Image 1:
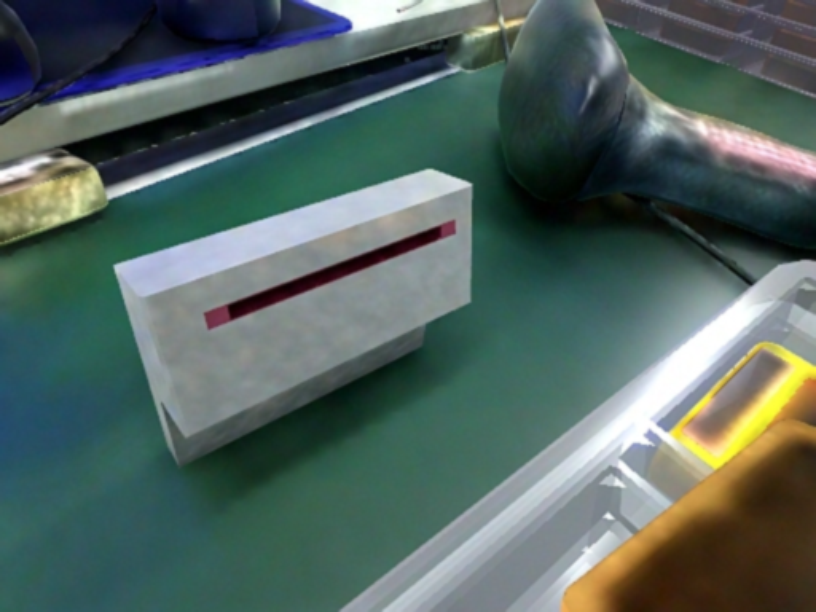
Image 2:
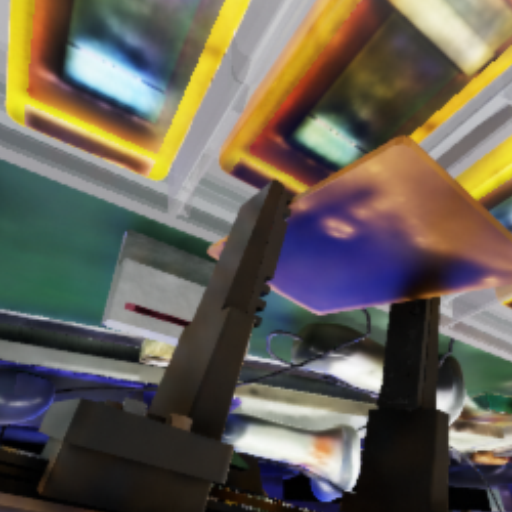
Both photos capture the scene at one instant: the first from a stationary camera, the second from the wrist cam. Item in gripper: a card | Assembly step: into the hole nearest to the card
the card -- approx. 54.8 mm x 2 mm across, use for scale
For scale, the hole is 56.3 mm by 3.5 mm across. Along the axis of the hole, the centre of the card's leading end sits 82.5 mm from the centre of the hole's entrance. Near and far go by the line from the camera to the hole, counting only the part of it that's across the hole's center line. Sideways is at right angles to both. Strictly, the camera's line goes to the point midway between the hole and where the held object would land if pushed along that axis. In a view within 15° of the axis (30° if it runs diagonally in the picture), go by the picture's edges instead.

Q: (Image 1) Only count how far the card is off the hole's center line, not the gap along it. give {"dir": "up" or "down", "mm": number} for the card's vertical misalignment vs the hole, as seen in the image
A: {"dir": "down", "mm": 0.7}
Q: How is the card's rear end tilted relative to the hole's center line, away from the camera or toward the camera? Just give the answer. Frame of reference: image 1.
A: toward
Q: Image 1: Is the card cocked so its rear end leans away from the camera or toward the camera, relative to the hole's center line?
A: toward
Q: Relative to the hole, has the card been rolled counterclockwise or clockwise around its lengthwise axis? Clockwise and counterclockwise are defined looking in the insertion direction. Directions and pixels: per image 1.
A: clockwise
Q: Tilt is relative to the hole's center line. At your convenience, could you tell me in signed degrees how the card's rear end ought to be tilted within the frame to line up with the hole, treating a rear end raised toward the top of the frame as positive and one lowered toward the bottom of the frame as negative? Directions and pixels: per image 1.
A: -4°
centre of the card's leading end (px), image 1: (691, 494)
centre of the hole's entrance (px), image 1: (346, 268)
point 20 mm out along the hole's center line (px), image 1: (400, 302)
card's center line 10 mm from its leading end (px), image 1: (773, 540)
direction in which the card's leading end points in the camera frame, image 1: [-0.61, -0.31, 0.73]
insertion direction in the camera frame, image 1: [-0.62, -0.39, 0.68]
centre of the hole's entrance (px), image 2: (184, 323)
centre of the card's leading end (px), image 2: (266, 284)
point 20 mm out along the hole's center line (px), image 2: (199, 316)
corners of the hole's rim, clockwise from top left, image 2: (135, 304), (228, 334), (227, 339), (133, 311)
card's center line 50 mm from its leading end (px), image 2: (359, 255)
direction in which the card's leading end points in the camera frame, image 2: [-0.53, 0.12, 0.84]
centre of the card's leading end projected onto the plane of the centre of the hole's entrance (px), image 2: (184, 322)
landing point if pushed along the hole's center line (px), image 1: (345, 271)
